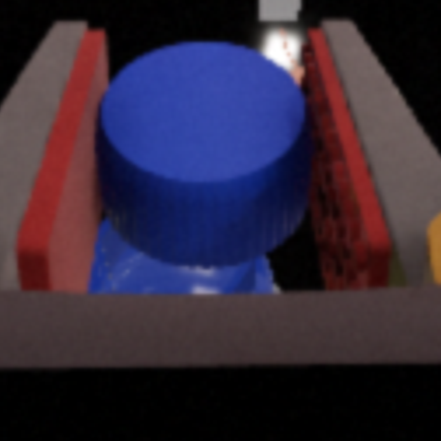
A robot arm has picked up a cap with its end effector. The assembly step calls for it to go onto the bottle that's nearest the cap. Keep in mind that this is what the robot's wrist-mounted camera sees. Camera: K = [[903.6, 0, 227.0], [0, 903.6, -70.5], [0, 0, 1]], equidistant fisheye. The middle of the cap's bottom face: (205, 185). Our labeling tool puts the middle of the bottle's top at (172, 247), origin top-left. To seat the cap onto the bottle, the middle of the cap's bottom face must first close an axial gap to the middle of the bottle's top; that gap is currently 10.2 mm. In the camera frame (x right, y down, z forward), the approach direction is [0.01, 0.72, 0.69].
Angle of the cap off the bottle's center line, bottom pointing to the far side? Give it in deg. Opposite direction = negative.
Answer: -12
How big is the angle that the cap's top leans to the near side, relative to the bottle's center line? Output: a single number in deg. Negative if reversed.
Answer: -12
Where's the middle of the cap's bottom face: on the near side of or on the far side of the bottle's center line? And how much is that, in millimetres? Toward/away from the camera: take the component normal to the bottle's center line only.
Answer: Far side, 5 mm
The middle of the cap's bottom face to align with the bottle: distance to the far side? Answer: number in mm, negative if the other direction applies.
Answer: -5
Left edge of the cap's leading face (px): (100, 192)
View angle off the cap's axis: 41 degrees
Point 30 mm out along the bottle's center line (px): (158, 142)
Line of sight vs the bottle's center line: 26 degrees
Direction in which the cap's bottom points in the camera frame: [0.00, 0.84, 0.54]
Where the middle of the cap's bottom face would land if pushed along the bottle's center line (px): (207, 218)
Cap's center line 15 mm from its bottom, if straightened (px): (202, 129)
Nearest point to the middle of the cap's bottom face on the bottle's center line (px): (168, 216)
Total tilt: 12 degrees
